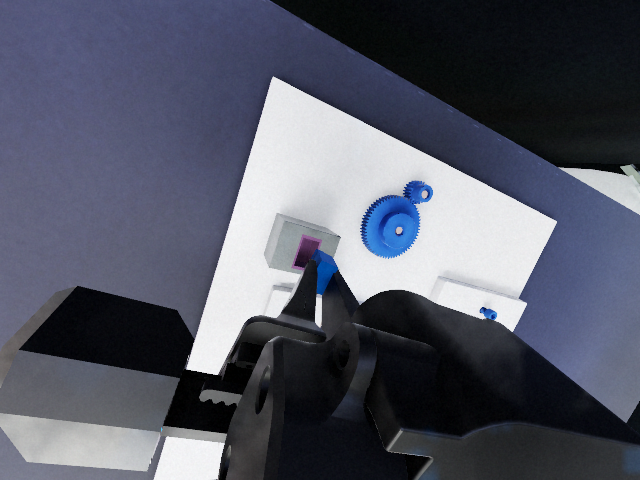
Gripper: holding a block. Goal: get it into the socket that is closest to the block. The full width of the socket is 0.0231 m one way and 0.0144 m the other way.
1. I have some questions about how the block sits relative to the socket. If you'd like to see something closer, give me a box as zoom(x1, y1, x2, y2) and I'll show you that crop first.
zoom(260, 200, 360, 300)
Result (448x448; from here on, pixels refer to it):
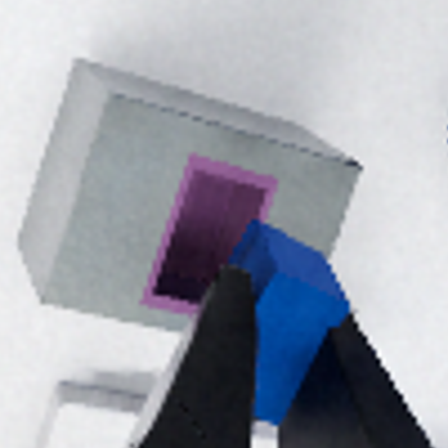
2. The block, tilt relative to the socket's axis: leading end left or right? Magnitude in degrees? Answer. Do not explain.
right, 9 degrees
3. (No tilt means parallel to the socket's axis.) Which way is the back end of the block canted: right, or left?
It's canted left.
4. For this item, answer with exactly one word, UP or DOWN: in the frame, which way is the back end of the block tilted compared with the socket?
DOWN
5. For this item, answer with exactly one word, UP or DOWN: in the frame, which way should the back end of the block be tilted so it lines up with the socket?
UP
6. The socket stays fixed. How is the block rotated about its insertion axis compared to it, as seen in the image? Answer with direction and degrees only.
clockwise 8 degrees
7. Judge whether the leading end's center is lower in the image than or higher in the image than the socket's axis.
higher
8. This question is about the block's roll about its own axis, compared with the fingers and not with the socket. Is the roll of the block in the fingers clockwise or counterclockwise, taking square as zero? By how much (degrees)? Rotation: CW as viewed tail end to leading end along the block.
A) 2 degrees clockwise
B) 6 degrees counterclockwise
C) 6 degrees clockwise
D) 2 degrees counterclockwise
C
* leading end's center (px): x=248, y=271
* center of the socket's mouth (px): x=210, y=241
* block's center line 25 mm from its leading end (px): x=275, y=348
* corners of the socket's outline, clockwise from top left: x=194, y=168, x=269, y=189, x=226, y=311, x=151, y=293
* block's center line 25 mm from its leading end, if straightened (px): x=303, y=332
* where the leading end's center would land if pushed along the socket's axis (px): x=212, y=231
